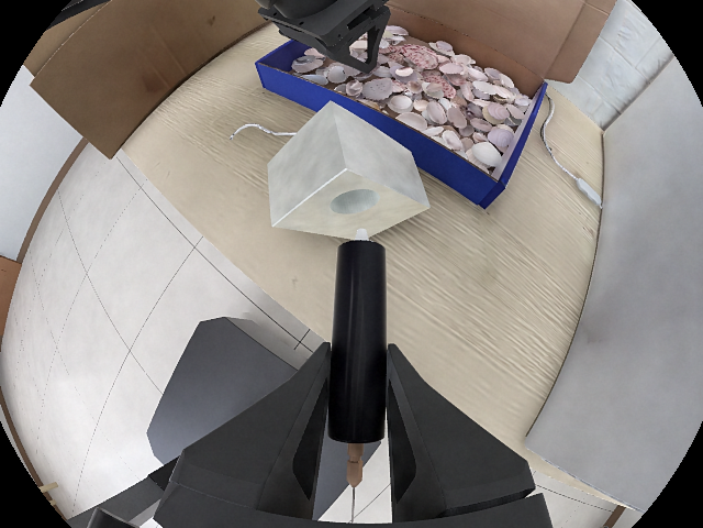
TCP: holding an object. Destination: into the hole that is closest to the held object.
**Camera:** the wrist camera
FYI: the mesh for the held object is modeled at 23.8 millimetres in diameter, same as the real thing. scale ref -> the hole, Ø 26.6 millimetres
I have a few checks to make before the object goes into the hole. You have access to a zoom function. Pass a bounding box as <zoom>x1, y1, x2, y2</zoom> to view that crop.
<zoom>240, 100, 550, 410</zoom>
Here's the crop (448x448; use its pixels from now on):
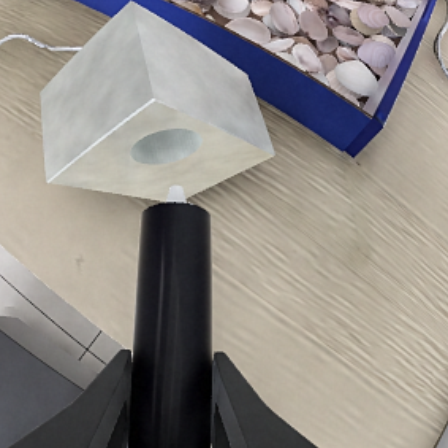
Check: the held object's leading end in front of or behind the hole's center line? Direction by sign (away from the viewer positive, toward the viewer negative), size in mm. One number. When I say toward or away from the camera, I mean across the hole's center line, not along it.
0
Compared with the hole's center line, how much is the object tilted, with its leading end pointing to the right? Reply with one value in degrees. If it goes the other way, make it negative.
11.5
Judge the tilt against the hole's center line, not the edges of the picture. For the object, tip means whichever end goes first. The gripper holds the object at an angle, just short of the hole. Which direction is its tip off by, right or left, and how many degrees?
Right, 11.5 degrees
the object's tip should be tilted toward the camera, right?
yes
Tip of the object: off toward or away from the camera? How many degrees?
Away, 11.1°
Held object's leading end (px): (176, 188)
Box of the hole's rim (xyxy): [130, 128, 202, 164]
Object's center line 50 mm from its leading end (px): (173, 332)
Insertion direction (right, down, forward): [-0.19, -0.95, 0.24]
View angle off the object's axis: 58.9 deg
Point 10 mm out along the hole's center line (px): (171, 172)
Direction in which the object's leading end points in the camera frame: [0.03, -0.91, 0.40]
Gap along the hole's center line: 16 mm
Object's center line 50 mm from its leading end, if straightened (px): (206, 331)
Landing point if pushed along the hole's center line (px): (167, 148)
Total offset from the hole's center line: 1 mm
